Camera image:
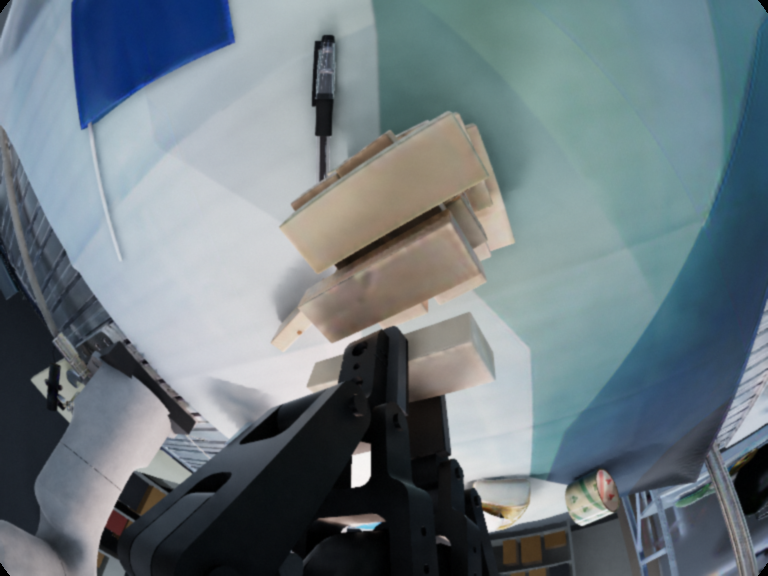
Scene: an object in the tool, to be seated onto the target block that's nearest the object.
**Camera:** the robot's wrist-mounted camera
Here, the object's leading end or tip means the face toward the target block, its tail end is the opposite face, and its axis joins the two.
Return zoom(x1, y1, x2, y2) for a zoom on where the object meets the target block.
zoom(220, 240, 530, 550)
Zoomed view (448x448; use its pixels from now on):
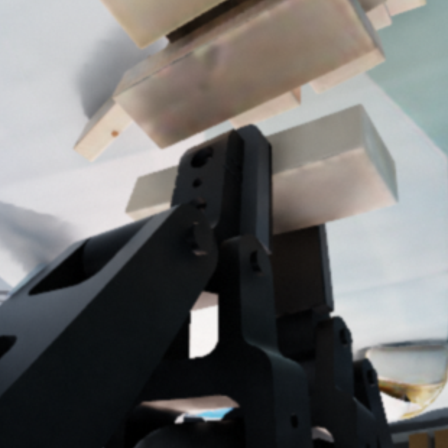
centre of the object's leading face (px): (257, 172)
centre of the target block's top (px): (234, 75)
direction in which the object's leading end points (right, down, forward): [0.16, -0.61, 0.78]
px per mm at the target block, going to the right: 3.7
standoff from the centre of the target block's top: 10.2 mm
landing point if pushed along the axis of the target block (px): (260, 148)

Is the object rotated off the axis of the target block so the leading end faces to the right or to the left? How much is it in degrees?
1 degree right

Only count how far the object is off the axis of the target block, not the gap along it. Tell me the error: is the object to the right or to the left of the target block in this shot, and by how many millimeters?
To the right, 11.0 millimeters

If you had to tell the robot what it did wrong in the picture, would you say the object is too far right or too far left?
I'd say it's too far right.

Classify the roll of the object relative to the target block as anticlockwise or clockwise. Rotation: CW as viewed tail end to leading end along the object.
clockwise

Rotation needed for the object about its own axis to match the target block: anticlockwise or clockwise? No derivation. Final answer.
anticlockwise

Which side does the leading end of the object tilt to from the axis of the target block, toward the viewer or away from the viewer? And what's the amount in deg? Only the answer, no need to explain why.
5 degrees toward

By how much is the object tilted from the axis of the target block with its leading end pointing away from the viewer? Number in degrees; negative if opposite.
-5

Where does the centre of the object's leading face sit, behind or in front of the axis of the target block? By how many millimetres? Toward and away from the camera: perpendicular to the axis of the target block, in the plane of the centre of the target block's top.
25.1 mm behind

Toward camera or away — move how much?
25.1 mm toward the camera.
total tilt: 5 degrees
